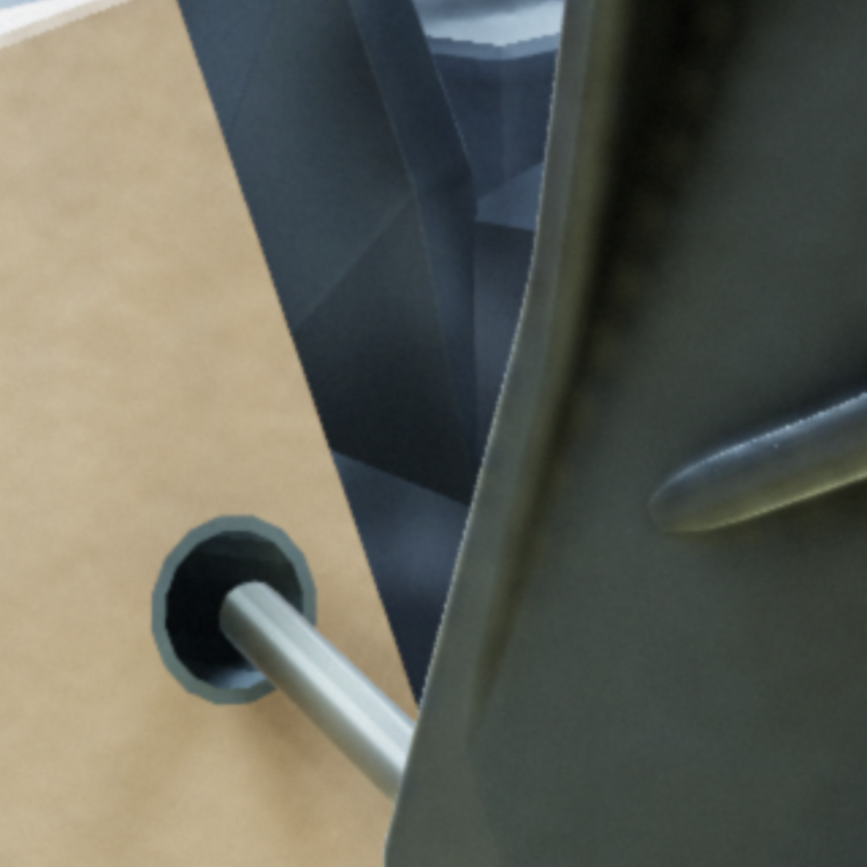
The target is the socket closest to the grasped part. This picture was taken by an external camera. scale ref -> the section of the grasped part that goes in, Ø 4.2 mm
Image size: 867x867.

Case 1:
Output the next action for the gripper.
Swing the grasped part's back end 19° up in the image, pivoting on its leading end. Then push it straight in.
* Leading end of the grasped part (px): [243, 606]
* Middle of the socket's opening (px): [235, 609]
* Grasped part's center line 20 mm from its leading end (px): [381, 742]
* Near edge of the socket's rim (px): [165, 599]
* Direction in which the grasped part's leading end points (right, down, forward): [-0.42, -0.27, 0.87]
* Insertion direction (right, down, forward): [-0.49, 0.06, 0.87]
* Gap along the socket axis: 1.1 mm
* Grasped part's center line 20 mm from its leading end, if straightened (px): [406, 630]
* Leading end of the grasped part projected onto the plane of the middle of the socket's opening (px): [234, 605]
